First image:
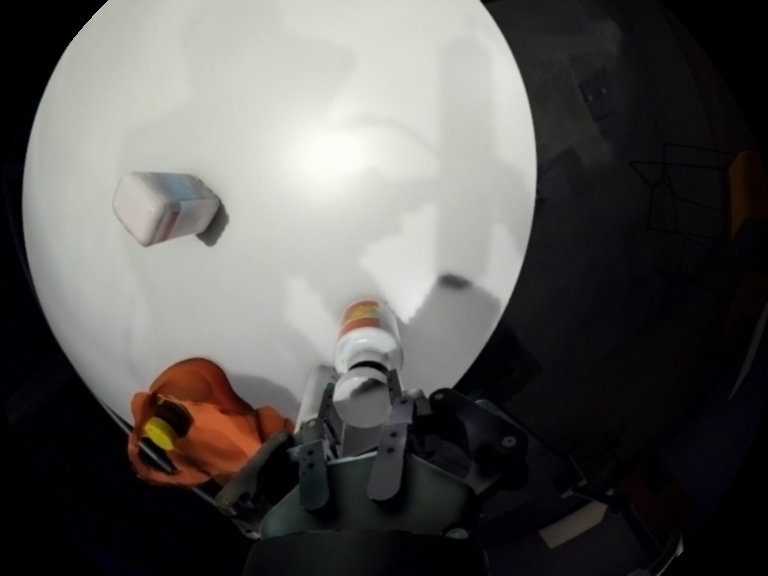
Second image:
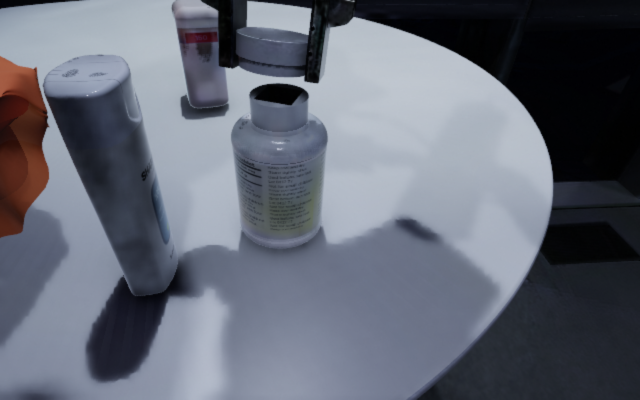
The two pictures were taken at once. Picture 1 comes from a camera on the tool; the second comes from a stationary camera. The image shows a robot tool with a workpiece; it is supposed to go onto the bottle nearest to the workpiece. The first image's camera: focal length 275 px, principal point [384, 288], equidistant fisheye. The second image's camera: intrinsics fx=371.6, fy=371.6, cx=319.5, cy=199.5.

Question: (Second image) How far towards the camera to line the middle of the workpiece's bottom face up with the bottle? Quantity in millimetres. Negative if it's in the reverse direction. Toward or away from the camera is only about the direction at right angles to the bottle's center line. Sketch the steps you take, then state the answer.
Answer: The second image: leading end at [274, 68], bottle at [279, 94]
The first image: leading end at [364, 390], bottle at [368, 378]
Let g be the gap along the axis, d the offset away from the second image's camera, and s the offset to the right in the second image
s ≈ -2.3 mm
In the second image it looks 13.4 mm out along the axis: 0.92 g + 0.39 d = 13.4
In the first image it looks 8.1 mm out along the axis: 0.61 g - 0.66 d - 0.44 s = 8.1
Solving: g = 13.7 mm, d = 2.0 mm
Answer: 2.0
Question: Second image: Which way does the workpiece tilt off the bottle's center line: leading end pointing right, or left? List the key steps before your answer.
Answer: Leading end at [274, 68]
10 mm back along its center line: [275, 47]
If it were straight, that would be at [273, 48]
The difference has a component of 1.7 px right
At about 1.98 px/mm, that's 1.7 / 1.98 = 0.9 mm
Its rear end leans asin(0.9 / 10) = 5° that way, so its leading end points left
Answer: Left
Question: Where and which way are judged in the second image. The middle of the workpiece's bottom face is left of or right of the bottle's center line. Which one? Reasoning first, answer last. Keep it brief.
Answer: Leading end at [274, 68], bottle at [279, 94]
Gap along the axis ≈ 13.8 mm
Pushed straight on, it lands at [274, 93]
Its miss has a component of 4.3 px left
Scale that way ≈ 1.85 px/mm
Offset = 4.3 / 1.85 = 2.3 mm
Answer: Left
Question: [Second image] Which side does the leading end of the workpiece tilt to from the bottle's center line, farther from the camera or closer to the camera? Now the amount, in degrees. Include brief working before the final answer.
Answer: Leading end at [274, 68]
10 mm back along its center line: [275, 47]
If it were straight, that would be at [273, 48]
The difference has a component of 0.7 px farther from the camera
At about 0.61 px/mm, that's 0.7 / 0.61 = 1.1 mm
Its rear end leans asin(1.1 / 10) = 6° that way, so its leading end points closer to the camera
Answer: Closer, 6 degrees
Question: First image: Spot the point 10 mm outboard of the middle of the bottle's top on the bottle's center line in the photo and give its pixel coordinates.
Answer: [368, 387]
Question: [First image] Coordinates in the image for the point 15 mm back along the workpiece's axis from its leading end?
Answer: [364, 402]
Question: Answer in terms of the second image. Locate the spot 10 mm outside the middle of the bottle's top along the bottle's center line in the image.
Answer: [278, 76]
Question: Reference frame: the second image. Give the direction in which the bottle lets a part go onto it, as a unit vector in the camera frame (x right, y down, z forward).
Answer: [-0.05, 0.78, 0.63]
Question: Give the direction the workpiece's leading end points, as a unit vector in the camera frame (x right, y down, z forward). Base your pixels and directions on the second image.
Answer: [-0.13, 0.85, 0.52]
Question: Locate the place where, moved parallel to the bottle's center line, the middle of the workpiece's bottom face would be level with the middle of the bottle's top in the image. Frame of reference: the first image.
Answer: [364, 378]
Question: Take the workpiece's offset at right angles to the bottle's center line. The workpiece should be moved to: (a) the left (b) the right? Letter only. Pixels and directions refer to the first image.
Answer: b
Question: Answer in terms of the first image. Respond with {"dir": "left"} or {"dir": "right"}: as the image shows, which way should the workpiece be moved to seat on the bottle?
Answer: {"dir": "right"}
